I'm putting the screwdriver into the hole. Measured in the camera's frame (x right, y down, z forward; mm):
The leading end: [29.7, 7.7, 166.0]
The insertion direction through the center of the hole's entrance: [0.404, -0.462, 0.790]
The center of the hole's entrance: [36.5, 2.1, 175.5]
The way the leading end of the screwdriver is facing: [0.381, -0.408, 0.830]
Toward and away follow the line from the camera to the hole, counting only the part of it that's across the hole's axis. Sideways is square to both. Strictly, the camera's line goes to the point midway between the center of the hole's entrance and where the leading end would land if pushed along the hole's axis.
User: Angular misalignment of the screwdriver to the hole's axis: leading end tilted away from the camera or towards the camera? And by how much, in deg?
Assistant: away, 4°

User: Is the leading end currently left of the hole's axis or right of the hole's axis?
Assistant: left

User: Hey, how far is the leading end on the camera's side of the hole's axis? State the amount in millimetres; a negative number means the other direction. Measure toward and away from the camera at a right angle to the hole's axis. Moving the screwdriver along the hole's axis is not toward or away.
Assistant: -1
